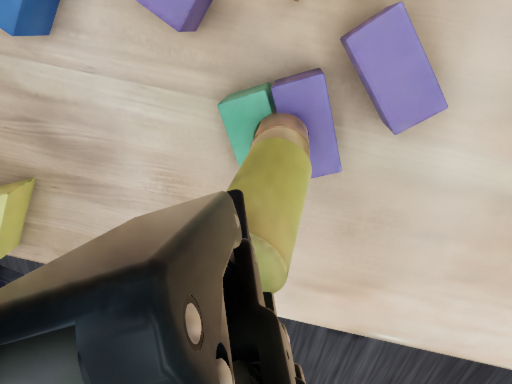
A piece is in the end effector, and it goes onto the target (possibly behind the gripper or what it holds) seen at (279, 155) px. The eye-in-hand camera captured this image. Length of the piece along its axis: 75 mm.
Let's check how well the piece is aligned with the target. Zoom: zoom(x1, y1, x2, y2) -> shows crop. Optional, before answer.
zoom(230, 80, 420, 270)
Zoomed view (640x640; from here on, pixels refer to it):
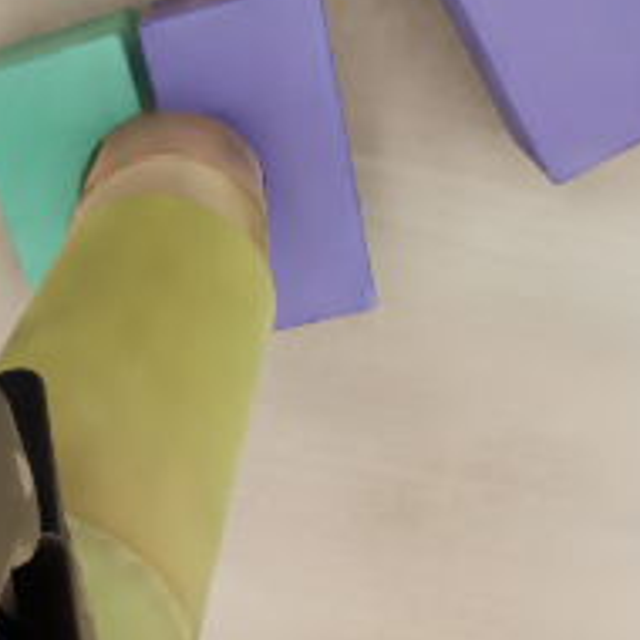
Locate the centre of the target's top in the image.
(165, 254)
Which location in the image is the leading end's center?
(163, 293)
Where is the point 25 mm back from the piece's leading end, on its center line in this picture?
(129, 378)
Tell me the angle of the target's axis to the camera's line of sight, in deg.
20
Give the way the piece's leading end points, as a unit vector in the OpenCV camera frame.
[0.27, -0.58, 0.77]
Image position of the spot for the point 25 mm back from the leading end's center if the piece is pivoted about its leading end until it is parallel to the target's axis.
(154, 356)
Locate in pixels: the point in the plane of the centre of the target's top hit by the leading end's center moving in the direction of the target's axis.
(171, 244)
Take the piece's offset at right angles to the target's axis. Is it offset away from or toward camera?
Toward
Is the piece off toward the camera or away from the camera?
toward the camera
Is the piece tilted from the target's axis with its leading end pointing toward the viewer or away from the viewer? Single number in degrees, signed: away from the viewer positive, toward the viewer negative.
-11
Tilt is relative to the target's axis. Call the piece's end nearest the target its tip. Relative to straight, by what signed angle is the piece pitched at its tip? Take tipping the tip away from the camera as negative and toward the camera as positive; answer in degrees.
+11°
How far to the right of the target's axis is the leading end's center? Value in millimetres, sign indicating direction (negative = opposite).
1
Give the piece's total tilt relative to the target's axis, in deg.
13
